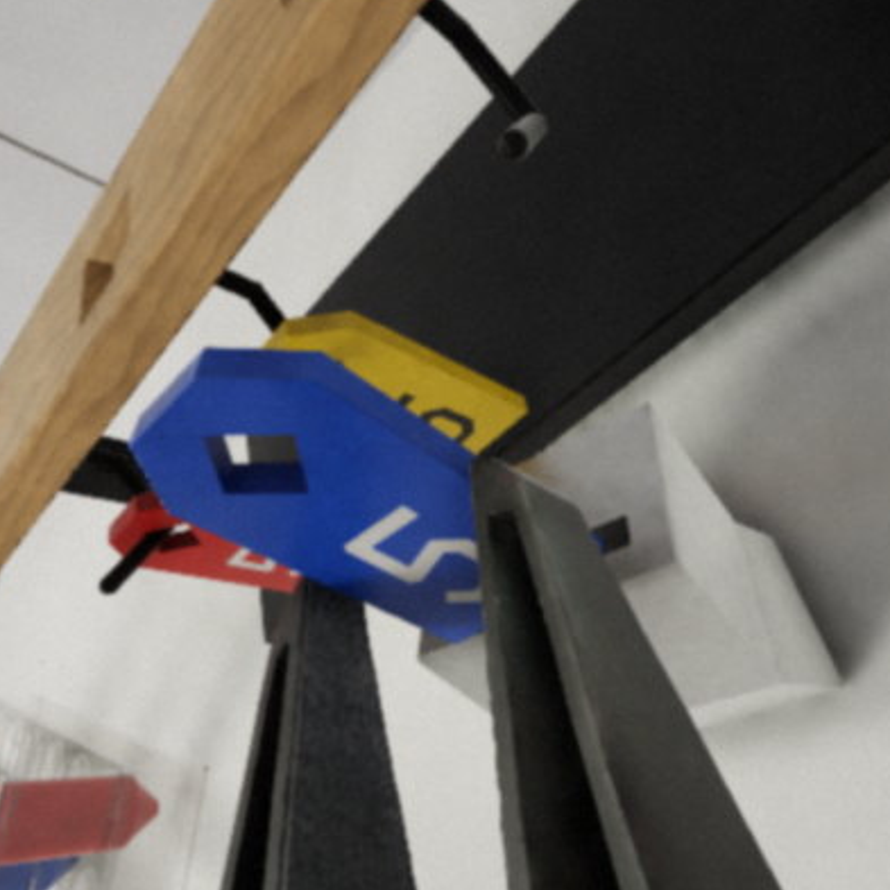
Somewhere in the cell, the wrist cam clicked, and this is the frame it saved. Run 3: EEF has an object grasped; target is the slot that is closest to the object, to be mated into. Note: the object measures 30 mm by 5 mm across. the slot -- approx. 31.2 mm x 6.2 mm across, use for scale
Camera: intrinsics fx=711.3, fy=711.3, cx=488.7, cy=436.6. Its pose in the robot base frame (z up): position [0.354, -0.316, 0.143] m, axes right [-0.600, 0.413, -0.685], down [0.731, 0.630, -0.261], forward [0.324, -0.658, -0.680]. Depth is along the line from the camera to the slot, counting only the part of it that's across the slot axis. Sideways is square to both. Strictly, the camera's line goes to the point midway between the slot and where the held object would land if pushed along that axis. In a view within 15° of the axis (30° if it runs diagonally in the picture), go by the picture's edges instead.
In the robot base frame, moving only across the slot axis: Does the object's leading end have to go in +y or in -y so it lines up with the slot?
-y

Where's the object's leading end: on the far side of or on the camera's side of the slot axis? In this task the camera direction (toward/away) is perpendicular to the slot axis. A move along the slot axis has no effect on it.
camera's side

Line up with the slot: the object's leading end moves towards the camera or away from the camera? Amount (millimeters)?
away, 8 mm

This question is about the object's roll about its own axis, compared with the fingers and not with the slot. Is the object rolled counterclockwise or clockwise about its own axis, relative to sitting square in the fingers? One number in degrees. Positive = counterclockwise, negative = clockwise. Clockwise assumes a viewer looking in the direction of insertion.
+1

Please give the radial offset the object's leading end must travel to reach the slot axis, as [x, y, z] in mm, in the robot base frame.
[-2.6, -8.5, -3.5]

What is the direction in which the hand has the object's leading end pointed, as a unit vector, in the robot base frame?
[0.11, 0.24, -0.96]

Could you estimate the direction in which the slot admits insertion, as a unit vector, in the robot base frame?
[0.27, 0.29, -0.92]

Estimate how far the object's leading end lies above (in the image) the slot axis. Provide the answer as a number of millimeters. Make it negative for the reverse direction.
-6

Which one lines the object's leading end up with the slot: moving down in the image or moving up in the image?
up

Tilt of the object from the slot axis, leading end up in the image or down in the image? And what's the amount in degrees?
up, 10°

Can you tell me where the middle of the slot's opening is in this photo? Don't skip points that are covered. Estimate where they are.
(544, 563)

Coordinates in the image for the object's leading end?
(525, 594)

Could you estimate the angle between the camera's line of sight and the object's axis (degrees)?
49°

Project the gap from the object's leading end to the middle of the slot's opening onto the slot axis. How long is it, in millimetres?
5 mm

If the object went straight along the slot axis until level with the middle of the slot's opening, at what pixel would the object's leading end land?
(544, 612)
